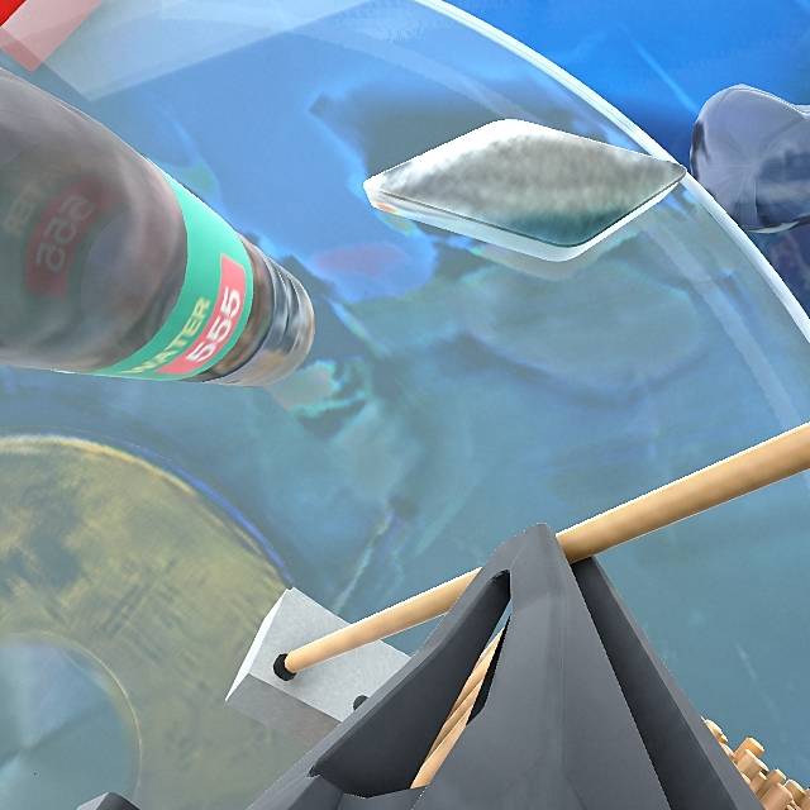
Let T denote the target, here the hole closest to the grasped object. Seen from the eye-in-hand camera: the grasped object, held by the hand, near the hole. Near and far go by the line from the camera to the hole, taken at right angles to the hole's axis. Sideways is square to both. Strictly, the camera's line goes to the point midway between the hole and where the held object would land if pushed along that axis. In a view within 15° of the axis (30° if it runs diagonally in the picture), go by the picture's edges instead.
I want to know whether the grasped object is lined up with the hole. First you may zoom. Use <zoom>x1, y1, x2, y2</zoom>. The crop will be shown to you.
<zoom>210, 590, 340, 720</zoom>
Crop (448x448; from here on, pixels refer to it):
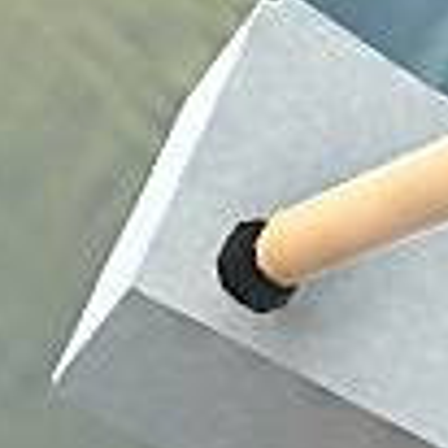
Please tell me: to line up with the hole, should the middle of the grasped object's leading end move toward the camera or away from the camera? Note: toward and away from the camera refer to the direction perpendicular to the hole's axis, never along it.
Toward
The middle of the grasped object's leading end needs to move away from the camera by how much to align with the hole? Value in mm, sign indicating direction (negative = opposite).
-1.7
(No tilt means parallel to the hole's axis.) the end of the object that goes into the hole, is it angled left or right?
left
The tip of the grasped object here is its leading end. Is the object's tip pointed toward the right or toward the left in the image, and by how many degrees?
Toward the left, 12°
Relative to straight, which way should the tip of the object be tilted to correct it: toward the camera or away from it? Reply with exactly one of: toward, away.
toward
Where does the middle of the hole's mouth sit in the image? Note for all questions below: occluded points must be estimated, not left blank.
[260, 265]
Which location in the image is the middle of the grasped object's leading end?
[284, 249]
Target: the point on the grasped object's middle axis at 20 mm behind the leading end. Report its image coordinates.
[367, 214]
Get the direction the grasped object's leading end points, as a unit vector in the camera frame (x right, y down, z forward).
[-0.58, 0.51, 0.64]
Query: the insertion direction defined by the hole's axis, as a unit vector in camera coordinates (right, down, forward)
[-0.51, 0.71, 0.48]
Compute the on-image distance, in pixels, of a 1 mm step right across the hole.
9.1
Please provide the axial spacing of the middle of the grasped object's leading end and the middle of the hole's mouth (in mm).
2.5
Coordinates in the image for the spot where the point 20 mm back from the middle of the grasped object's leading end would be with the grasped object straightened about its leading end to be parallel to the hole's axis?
[360, 162]
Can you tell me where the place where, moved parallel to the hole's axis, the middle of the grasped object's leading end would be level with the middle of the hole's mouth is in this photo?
[275, 260]
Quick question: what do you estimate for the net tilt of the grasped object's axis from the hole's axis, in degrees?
15
